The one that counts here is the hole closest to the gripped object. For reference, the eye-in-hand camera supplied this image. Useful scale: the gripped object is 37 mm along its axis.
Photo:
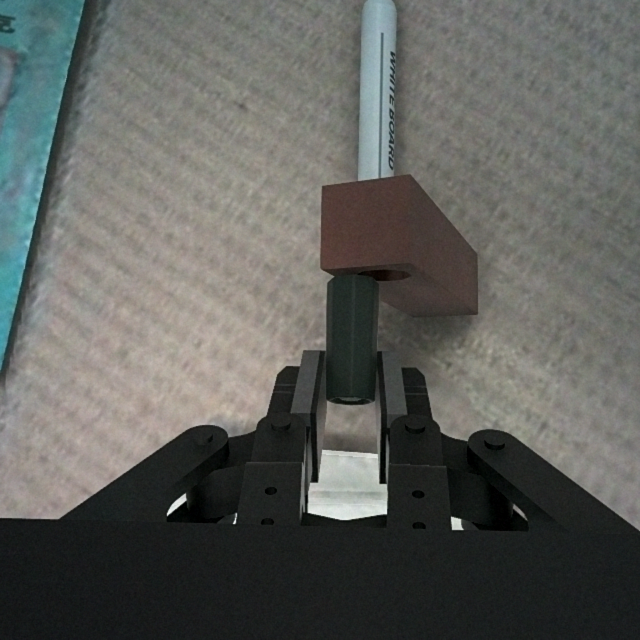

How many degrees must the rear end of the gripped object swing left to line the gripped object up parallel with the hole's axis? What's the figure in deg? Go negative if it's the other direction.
0
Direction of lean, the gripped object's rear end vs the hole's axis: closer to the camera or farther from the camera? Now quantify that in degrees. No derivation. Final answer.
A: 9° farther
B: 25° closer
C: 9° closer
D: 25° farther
C
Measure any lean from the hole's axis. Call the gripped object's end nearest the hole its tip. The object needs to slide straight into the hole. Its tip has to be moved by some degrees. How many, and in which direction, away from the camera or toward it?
9 degrees, toward the camera.
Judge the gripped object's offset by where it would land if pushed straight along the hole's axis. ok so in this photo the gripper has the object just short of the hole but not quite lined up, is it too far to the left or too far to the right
too far to the left
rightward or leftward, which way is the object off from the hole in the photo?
leftward
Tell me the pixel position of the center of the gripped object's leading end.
(353, 283)
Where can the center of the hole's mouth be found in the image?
(383, 275)
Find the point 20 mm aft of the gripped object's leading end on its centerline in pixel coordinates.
(351, 346)
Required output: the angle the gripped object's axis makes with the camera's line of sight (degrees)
69
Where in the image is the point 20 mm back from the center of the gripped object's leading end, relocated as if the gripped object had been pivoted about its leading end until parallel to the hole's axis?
(352, 348)
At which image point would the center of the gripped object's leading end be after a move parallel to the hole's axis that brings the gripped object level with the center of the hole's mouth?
(353, 275)
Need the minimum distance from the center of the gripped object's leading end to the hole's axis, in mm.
9
